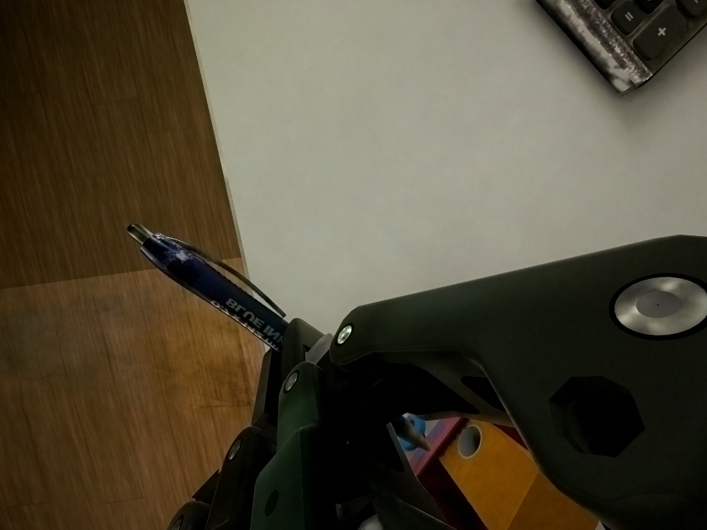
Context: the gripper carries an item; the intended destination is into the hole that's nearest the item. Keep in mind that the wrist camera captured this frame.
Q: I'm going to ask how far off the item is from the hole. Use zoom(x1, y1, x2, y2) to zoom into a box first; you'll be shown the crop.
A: zoom(360, 370, 520, 530)
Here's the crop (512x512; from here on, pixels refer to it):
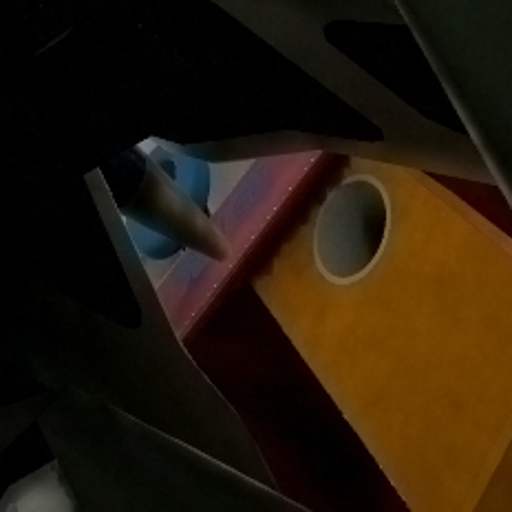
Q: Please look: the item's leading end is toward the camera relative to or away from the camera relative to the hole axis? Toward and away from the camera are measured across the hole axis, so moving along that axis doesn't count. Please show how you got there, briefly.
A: Leading end at (225, 252), hole at (350, 227)
Gap along the axis ≈ 19.3 mm
Pushed straight in, it lands at (339, 329)
Its miss has a component of 30.3 px toward the camera
Scale that way ≈ 5.17 px/mm
Offset = 30.3 / 5.17 = 5.9 mm
Answer: Toward
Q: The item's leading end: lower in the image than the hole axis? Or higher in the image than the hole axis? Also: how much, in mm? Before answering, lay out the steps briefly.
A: Leading end at (225, 252), hole at (350, 227)
Gap along the axis ≈ 19.3 mm
Pushed straight in, it lands at (339, 329)
Its miss has a component of 92.2 px down in the image
Scale that way ≈ 7.69 px/mm
Offset = 92.2 / 7.69 = 12.0 mm
Answer: Lower, 12.0 mm
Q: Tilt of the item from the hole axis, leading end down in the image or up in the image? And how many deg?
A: Down, 3°
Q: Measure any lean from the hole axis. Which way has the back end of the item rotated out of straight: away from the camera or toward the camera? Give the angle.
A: Toward the camera, 8°
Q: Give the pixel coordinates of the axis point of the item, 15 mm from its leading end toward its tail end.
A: (144, 191)
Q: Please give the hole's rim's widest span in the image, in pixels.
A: 100 px
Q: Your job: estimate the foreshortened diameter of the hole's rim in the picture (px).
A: 64 px
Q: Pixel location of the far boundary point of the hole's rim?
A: (323, 211)
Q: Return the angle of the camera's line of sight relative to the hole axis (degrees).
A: 54°
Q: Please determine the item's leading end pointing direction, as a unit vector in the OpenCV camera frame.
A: [0.75, 0.64, 0.18]
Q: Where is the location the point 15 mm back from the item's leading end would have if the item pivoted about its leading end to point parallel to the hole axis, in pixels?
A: (134, 191)
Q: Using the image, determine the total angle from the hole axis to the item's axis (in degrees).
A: 8°
